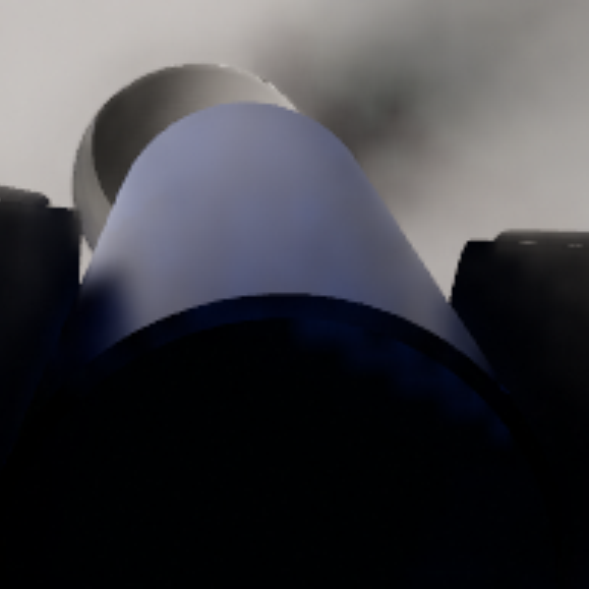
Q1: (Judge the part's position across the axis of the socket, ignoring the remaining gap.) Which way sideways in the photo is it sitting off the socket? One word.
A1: right
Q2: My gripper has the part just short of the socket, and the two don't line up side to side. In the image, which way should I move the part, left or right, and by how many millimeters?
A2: Left, 3 mm
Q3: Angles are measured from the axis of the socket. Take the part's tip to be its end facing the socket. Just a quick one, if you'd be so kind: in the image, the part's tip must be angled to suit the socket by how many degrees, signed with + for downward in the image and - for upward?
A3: -5°
